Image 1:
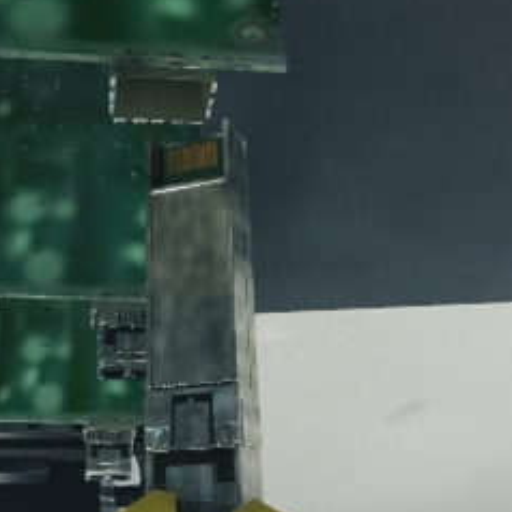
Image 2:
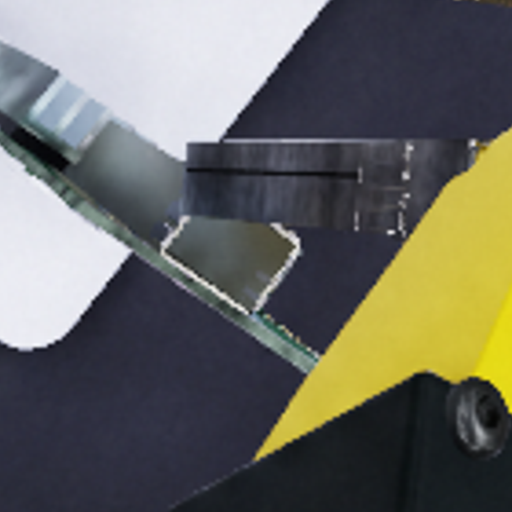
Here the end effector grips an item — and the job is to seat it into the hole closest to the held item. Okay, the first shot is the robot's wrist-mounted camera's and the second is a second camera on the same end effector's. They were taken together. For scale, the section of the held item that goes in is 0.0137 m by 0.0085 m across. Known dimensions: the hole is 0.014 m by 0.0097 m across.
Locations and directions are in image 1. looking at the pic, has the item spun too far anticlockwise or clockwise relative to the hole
anticlockwise

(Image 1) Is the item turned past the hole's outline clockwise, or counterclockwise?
counterclockwise

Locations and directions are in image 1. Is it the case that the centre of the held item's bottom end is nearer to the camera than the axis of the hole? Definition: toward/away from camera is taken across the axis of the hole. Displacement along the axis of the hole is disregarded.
no

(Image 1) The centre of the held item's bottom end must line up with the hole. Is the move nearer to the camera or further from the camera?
nearer

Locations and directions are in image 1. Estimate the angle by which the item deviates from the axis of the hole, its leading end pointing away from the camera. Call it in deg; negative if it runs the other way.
-11

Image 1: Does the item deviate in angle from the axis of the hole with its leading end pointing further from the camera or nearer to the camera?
nearer

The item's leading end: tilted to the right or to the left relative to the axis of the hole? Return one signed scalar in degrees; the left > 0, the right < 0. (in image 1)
-1

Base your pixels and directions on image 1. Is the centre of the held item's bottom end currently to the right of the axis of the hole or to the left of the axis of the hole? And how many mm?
right, 5 mm

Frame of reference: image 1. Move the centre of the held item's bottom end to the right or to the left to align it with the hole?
left

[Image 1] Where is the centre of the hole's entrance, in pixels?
(161, 99)

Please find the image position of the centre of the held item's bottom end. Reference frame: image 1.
(195, 134)

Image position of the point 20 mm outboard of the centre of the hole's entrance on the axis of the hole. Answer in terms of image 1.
(164, 211)

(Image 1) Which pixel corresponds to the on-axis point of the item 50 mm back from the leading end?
(204, 469)

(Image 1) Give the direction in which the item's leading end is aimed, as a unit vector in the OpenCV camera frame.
[-0.01, -0.93, 0.38]

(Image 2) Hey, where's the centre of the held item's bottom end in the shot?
(232, 180)

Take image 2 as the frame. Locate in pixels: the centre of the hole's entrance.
(232, 249)

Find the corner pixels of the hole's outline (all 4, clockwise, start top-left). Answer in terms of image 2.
(215, 182), (298, 245), (249, 314), (162, 252)

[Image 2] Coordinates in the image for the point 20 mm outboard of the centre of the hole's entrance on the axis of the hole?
(296, 292)

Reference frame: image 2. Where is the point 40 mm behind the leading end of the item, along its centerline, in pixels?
(421, 189)

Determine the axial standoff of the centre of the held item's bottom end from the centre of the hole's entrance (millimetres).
1 mm

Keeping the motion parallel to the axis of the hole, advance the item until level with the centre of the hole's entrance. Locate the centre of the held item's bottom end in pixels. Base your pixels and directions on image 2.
(229, 178)

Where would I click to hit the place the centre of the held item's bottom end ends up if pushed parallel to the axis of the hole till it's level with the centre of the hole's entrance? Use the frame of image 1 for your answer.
(195, 127)

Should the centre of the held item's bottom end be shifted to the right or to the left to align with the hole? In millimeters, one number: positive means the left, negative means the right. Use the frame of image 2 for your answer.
0
